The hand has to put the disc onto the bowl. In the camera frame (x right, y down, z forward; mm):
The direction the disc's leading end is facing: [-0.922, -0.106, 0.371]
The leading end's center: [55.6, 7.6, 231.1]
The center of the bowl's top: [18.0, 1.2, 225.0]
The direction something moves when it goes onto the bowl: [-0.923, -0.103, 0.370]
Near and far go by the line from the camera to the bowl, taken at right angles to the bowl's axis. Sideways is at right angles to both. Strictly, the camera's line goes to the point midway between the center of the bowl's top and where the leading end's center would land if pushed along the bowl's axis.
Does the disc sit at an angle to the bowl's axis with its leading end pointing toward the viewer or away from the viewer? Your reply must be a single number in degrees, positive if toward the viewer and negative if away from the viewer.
0
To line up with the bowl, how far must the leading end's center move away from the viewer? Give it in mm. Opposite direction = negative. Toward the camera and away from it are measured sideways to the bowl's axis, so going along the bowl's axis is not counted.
-20
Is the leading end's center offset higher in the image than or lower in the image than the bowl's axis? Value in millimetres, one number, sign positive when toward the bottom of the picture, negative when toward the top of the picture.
2
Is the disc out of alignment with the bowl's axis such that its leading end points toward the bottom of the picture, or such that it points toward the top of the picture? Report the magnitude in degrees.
0°
